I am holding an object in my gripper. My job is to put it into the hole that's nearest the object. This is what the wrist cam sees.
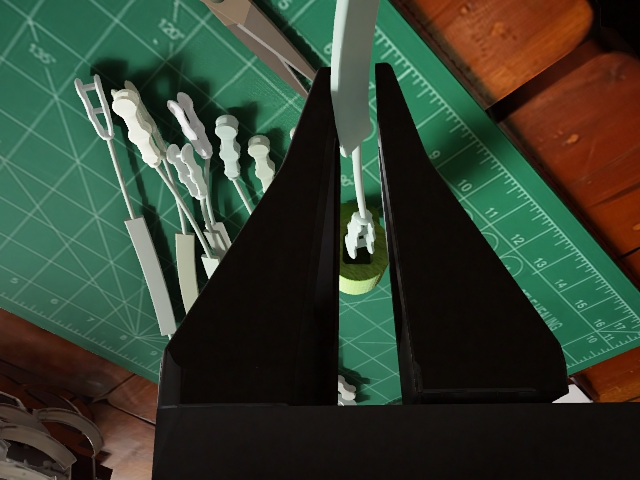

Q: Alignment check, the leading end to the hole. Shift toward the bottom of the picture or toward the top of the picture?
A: Up
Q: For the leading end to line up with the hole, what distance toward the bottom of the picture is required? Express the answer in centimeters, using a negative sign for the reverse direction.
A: -0.20
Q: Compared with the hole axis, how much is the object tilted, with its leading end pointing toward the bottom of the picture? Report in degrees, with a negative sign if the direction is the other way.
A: 7.9
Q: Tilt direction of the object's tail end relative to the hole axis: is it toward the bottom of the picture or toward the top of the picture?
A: Up
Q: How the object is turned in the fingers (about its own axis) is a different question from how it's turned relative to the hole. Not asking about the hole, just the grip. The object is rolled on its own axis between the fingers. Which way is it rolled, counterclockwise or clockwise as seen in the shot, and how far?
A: Counterclockwise, 15.8°
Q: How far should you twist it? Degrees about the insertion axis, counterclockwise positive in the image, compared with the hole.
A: -17.4
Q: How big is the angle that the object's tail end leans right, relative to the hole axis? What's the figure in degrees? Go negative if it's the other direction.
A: 2.8
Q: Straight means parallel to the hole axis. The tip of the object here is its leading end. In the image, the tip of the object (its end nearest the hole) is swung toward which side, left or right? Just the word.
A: left
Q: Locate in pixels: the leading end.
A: (359, 247)
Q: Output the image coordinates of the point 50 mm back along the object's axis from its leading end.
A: (373, 192)
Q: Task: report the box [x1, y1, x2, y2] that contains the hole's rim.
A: [342, 232, 373, 264]
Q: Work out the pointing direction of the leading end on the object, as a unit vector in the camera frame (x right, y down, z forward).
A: [-0.03, 0.37, 0.93]
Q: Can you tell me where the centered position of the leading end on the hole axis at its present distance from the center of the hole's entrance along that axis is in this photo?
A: (359, 242)
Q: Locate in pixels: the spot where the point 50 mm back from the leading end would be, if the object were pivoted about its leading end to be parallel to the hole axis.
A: (366, 212)
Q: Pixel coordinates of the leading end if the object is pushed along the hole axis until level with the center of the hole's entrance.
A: (357, 253)
